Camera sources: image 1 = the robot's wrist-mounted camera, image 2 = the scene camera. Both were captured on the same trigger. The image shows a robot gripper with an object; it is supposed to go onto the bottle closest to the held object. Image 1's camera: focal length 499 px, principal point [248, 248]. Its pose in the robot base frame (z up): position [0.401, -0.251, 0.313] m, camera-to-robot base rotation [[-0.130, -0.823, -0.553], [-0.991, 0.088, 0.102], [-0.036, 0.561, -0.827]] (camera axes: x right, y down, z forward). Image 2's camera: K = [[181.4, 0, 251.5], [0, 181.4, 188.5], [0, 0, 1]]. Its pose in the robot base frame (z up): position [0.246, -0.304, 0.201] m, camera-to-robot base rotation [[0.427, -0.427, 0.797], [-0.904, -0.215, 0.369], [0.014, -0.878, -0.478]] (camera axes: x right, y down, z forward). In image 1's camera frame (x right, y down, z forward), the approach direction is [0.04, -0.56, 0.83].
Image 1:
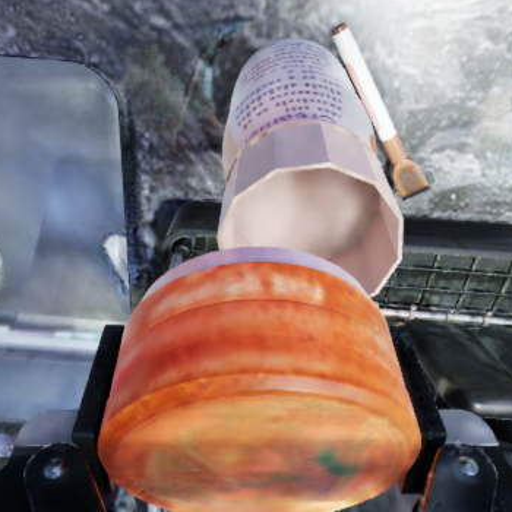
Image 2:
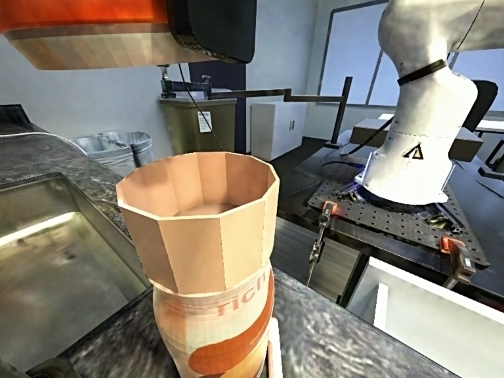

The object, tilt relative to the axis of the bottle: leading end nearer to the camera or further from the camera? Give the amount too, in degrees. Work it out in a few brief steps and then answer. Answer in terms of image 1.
If it were straight, the object would be seen about 44° from end-on
It's seen about 54° from end-on
Its rear end leans 54 - 44 = 10° further from the camera, so its leading end points nearer to the camera
Answer: 10° nearer
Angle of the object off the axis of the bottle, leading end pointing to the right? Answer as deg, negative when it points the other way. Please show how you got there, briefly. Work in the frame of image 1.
Leading end at [254, 330]
30 mm back along its center line: [257, 434]
If it were straight, that would be at [251, 421]
The difference has a component of 4.8 px to the right
At about 4.26 px/mm, that's 4.8 / 4.26 = 1.1 mm
Its rear end leans asin(1.1 / 30) = 2° that way, so its leading end points to the left
Answer: -2
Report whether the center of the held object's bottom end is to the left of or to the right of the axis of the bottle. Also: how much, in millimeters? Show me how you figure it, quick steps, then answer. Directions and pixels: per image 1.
Leading end at [254, 330], bottle at [309, 248]
Gap along the axis ≈ 41.6 mm
Pushed straight on, it lands at [257, 247]
Its miss has a component of 51.8 px to the left
Scale that way ≈ 2.88 px/mm
Offset = 51.8 / 2.88 = 18.0 mm
Answer: 18.0 mm left
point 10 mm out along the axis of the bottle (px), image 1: [311, 265]
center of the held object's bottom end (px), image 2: [155, 59]
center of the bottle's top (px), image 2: [204, 173]
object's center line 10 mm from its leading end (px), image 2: [144, 22]
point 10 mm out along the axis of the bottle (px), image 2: [201, 151]
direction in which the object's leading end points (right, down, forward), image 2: [0.04, 0.78, 0.62]
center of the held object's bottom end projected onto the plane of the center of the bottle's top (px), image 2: [176, 165]
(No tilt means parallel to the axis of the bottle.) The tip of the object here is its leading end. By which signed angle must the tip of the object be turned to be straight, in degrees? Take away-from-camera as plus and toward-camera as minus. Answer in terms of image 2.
-8°
